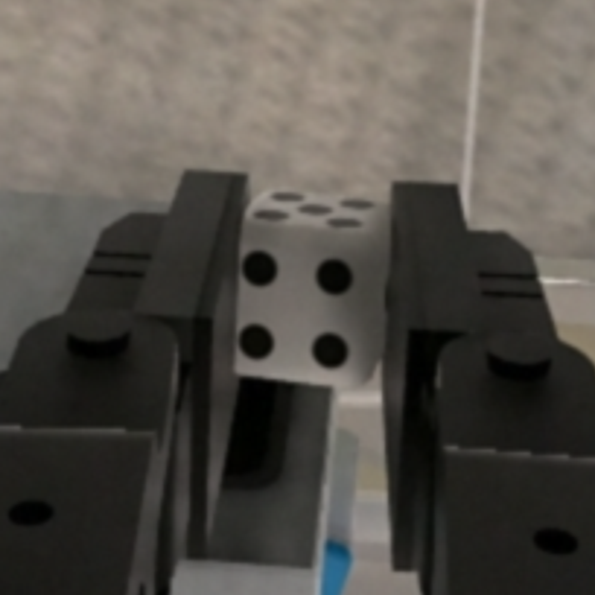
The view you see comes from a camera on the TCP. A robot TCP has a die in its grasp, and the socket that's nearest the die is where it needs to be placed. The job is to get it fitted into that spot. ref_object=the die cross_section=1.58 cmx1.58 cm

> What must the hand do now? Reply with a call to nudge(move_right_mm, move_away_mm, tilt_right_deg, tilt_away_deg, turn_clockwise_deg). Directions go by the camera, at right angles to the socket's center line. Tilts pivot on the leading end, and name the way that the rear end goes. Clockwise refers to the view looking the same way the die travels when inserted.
nudge(-13.5, 1.2, -2, -21, -7)

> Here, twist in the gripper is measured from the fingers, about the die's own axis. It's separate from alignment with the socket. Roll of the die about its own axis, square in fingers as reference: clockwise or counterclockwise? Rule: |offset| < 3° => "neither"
clockwise

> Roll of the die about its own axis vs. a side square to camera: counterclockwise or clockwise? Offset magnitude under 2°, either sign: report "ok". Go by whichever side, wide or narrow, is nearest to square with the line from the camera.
clockwise
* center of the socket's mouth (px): (176, 394)
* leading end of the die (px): (307, 359)
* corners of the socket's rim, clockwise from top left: (100, 322), (284, 336), (262, 477), (56, 460)
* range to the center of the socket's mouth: 16.4 cm
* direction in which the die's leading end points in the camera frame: [-0.05, 0.99, 0.12]
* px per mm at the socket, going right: 9.6
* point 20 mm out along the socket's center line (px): (173, 242)
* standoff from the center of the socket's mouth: 6 mm
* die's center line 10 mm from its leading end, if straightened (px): (309, 282)
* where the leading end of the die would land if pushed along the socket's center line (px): (306, 401)
